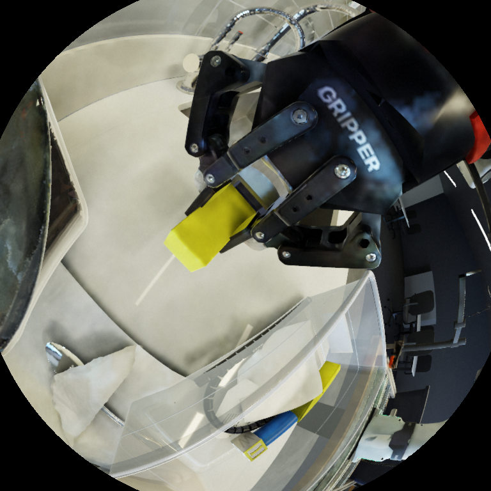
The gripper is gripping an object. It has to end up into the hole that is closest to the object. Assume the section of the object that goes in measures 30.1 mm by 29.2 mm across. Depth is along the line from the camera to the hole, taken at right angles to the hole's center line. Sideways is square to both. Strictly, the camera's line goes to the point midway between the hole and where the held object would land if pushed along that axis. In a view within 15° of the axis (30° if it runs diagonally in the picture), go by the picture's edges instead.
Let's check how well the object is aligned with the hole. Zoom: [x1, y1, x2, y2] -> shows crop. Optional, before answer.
[150, 160, 290, 300]
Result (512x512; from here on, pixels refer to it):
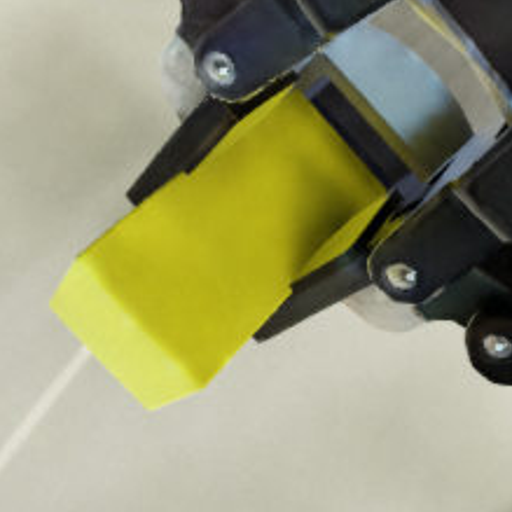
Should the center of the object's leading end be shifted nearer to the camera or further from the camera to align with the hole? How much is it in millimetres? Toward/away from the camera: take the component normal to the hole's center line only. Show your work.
Leading end at (308, 166), hole at (334, 161)
Gap along the axis ≈ 0.0 mm
Pushed straight in, it lands at (308, 166)
Its miss has a component of 22.4 px further from the camera
Scale that way ≈ 3.05 px/mm
Offset = 22.4 / 3.05 = 7.3 mm
So: nearer, 7.3 mm
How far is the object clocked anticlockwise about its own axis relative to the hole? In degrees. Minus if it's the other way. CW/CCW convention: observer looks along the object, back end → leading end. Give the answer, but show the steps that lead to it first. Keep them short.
Across its leading end, its midline runs from (264, 117) to (351, 215)
Matched to the hole, that would run from (263, 117) to (352, 215)
So it's rolled about 1° clockwise
So: -1
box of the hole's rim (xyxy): [256, 71, 424, 239]
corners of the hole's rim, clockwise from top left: (322, 71), (424, 186), (345, 239), (256, 141)
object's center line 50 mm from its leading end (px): (155, 308)
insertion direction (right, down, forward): [0.52, -0.64, 0.57]
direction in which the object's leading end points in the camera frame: [0.52, -0.64, 0.57]
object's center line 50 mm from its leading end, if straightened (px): (155, 308)
